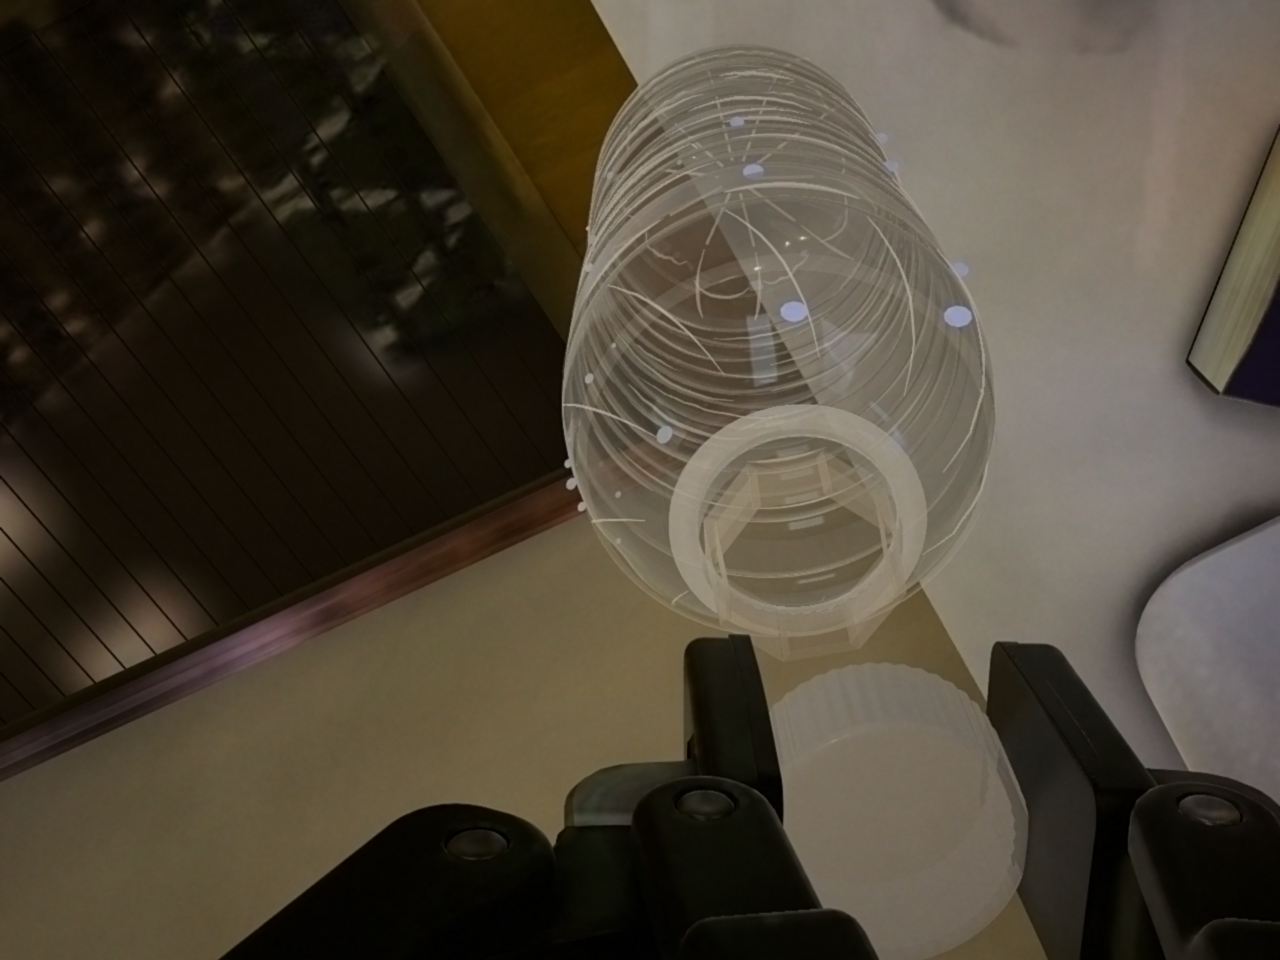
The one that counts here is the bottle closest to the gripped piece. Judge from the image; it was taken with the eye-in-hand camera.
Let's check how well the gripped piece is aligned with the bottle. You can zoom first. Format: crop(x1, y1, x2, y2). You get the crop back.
crop(590, 340, 1180, 930)
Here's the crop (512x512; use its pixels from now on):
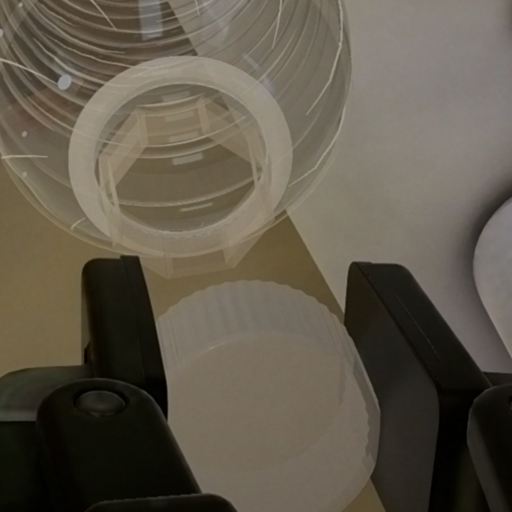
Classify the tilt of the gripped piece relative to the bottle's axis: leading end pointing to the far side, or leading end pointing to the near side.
far side
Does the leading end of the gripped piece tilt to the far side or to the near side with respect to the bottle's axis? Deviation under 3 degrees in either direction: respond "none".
far side
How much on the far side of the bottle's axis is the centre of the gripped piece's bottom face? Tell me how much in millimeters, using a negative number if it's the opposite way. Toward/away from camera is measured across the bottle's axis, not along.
16
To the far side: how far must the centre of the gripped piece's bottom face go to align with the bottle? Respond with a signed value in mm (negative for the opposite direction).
-16
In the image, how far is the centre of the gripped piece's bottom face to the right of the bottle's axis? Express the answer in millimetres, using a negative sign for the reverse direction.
3
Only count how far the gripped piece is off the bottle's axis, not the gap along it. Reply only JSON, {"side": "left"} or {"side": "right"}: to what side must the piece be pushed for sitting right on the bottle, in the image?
{"side": "left"}
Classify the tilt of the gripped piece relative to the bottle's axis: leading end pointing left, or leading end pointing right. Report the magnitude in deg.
left, 2.3 degrees
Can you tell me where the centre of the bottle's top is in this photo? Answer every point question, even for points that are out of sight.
(187, 204)
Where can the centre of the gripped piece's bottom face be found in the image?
(244, 384)
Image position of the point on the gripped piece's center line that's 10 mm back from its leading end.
(256, 426)
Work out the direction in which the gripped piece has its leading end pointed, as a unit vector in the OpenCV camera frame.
[0.00, -0.31, 0.95]
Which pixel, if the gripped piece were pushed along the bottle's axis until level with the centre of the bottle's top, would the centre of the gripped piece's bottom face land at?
(227, 300)
